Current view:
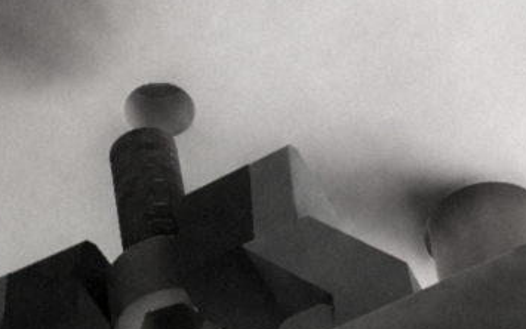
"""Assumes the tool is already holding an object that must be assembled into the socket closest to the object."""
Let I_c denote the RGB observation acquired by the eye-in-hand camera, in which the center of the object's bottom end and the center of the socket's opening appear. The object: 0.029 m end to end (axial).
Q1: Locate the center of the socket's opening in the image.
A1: (158, 111)
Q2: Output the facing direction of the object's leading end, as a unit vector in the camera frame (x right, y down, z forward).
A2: [-0.21, -0.68, 0.70]
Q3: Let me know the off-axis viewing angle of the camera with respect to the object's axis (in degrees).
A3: 44 deg
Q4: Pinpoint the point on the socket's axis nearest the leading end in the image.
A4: (160, 174)
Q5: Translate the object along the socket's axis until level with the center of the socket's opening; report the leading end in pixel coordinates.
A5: (142, 88)
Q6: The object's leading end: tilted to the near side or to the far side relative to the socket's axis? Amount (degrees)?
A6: Near side, 5 deg
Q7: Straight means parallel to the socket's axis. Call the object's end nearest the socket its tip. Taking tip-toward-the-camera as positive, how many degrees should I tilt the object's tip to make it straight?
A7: -5 degrees
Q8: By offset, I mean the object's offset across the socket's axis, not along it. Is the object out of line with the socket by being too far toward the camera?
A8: Yes
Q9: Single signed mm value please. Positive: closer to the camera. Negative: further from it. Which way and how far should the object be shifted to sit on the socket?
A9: -3.7
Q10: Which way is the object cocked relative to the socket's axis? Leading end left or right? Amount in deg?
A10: Left, 6 deg
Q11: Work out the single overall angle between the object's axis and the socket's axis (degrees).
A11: 8 deg
